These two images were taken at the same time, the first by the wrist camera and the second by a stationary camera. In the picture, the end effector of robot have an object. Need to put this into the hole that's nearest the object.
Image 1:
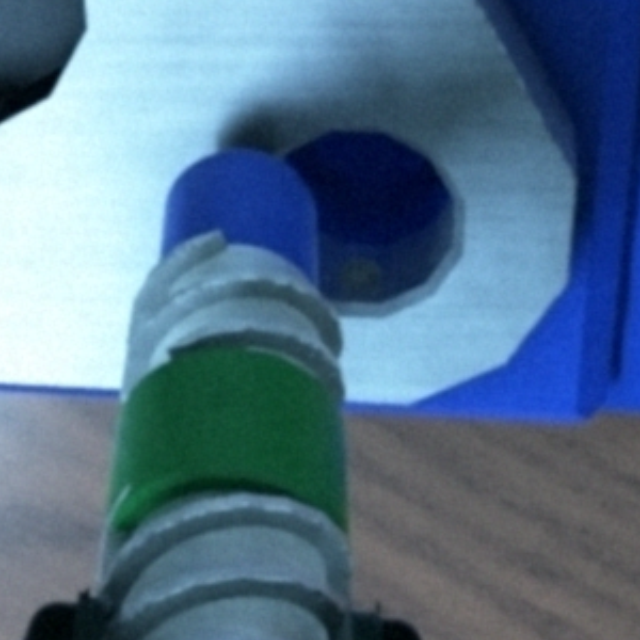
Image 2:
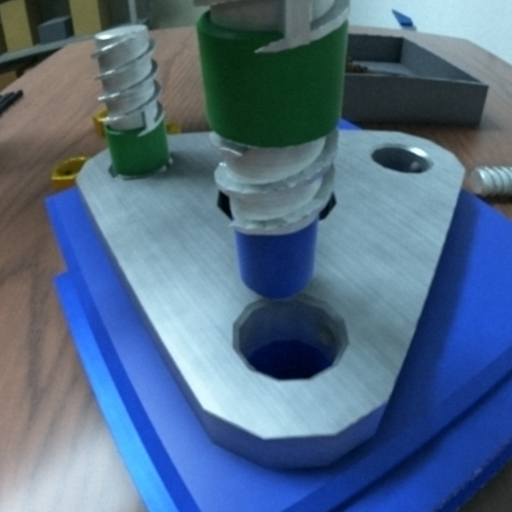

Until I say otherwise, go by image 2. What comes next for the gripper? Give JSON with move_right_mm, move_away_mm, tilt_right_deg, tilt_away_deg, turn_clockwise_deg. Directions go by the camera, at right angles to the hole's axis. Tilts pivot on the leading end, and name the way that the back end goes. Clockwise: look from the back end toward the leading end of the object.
{"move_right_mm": 3.0, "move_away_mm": -12.3, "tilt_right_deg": 1, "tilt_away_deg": 8, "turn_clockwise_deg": 0}
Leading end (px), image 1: (240, 200)
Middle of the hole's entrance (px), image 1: (355, 224)
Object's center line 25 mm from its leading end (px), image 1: (234, 342)
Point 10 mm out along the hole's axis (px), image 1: (348, 269)
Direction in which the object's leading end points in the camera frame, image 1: [0.02, -0.58, 0.81]
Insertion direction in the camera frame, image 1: [0.13, -0.51, 0.85]
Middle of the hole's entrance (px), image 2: (290, 333)
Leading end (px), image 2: (276, 276)
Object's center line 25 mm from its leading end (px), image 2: (275, 183)
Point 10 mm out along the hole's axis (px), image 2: (291, 298)
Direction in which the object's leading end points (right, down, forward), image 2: [0.01, 0.56, 0.83]
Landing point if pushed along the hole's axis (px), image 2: (276, 290)
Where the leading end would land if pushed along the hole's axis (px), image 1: (246, 182)
